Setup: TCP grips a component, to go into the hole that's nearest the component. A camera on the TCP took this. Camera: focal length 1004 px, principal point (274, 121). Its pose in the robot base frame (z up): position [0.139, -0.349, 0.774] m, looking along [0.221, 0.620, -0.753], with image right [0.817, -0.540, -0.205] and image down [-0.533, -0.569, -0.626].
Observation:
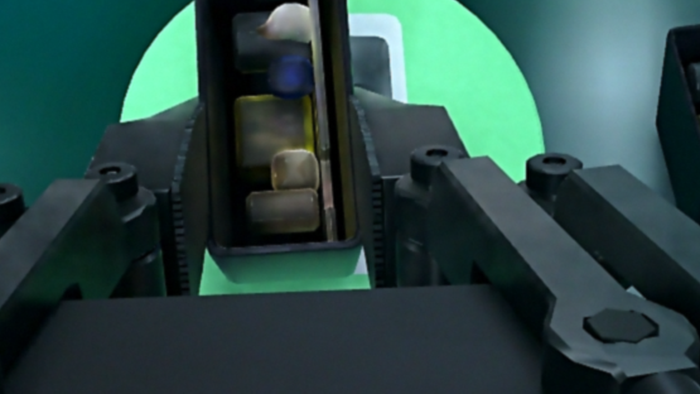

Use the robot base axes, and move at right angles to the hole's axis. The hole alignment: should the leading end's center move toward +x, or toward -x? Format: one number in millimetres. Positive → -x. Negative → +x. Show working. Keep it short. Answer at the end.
Move to the right ≈ 9.5 mm, along [0.72, -0.64, -0.27]
Move further from the camera ≈ 14.3 mm, along [0.69, 0.69, 0.20]
x: 9.5 × 0.72 + 14.3 × 0.69 = 16.7 mm
Answer: -16.7
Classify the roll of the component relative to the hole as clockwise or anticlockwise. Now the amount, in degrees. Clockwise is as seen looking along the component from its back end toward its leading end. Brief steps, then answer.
Across its leading end, its midline runs from (220, 163) to (348, 155)
Matched to the hole, that would run from (220, 161) to (348, 158)
So it's rolled about 3° anticlockwise
Answer: anticlockwise, 3 degrees
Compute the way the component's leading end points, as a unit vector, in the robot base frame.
[0.10, 0.42, -0.90]
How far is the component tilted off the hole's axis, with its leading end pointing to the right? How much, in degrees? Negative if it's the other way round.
2
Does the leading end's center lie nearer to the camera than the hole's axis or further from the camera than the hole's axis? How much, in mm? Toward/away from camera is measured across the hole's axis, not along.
nearer, 14.3 mm
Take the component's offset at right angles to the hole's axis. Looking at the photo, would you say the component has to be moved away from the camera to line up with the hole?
Yes
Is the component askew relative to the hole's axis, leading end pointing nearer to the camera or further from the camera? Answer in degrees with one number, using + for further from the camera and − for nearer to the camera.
11
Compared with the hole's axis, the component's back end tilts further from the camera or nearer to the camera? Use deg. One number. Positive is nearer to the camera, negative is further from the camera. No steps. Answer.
11
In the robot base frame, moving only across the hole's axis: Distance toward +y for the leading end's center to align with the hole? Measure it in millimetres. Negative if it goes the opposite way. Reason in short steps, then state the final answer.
Move to the right ≈ 9.5 mm, along [0.72, -0.64, -0.27]
Move further from the camera ≈ 14.3 mm, along [0.69, 0.69, 0.20]
y: 9.5 × -0.64 + 14.3 × 0.69 = 3.8 mm
Answer: 3.8
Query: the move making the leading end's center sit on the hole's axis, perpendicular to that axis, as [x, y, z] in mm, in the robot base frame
[16.7, 3.8, 0.3]
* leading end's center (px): (284, 159)
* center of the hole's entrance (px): (332, 135)
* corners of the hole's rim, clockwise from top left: (268, 35), (387, 36), (403, 245), (271, 246)
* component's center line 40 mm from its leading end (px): (276, 104)
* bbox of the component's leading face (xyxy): [214, 40, 358, 285]
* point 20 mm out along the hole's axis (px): (340, 94)
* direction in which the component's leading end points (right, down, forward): [0.04, 0.27, 0.96]
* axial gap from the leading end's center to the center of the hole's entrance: 15.4 mm
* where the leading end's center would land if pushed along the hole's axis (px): (281, 187)
